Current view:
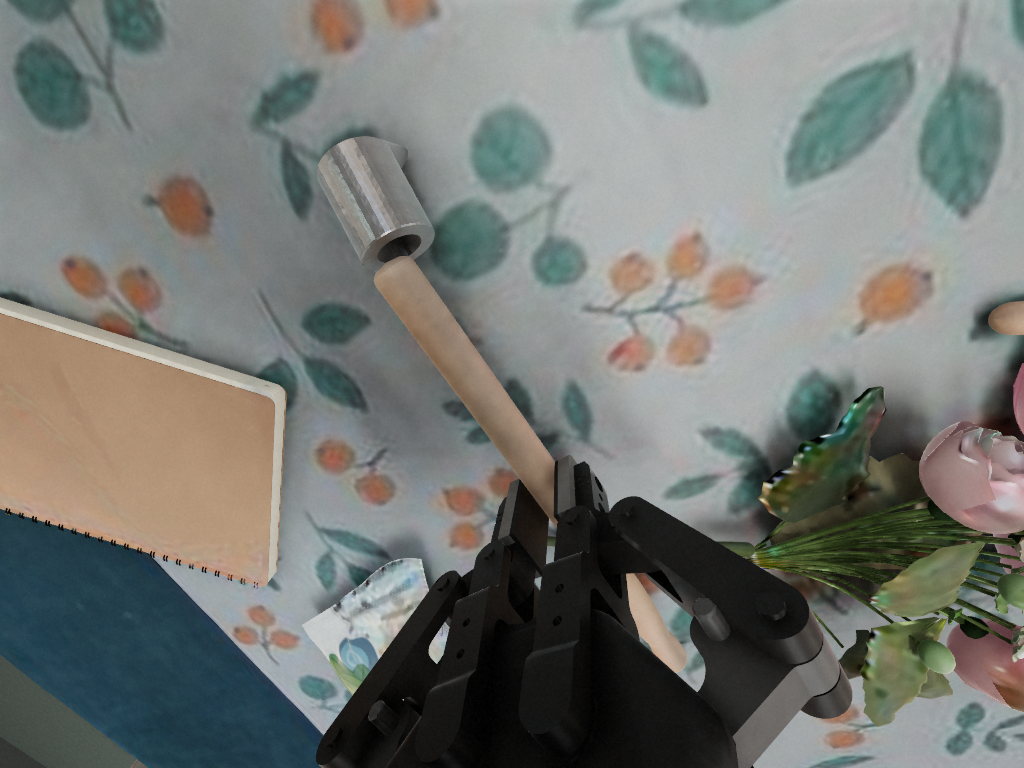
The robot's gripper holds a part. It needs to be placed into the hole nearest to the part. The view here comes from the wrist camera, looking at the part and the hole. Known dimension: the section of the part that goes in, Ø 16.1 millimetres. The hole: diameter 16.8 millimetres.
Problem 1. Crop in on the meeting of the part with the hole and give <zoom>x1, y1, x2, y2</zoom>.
<zoom>270, 200, 480, 410</zoom>
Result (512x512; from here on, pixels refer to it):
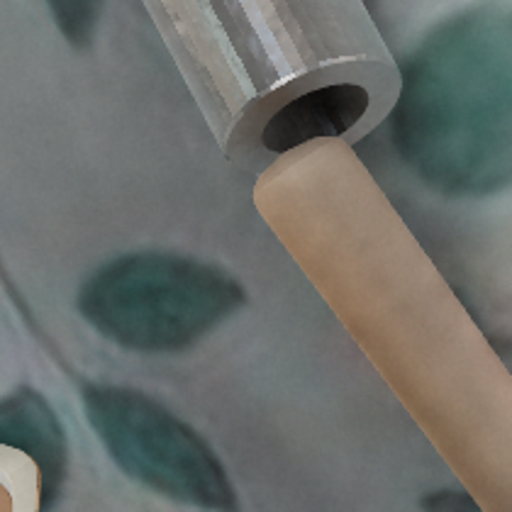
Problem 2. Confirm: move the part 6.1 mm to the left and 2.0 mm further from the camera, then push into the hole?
Not yet. That move goes the wrong way. Tilt the part's tail end 8° to the left and 19° nearer to the camera, pivoting on its leading end. Move the part 6.1 mm to the right and 2.0 mm further from the camera. Then guide it straight in.
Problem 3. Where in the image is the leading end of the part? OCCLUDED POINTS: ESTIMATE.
(285, 151)
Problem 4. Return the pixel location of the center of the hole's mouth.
(316, 119)
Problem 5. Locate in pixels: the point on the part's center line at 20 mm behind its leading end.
(369, 269)
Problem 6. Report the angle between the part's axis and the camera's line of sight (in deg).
85
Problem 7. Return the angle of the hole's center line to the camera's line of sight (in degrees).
65
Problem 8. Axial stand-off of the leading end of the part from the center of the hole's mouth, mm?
3.2 mm
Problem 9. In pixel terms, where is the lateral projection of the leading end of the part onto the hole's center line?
(326, 138)
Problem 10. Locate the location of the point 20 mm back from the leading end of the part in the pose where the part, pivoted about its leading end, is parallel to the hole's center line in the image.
(350, 273)
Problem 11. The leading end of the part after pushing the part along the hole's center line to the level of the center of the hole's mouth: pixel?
(274, 132)
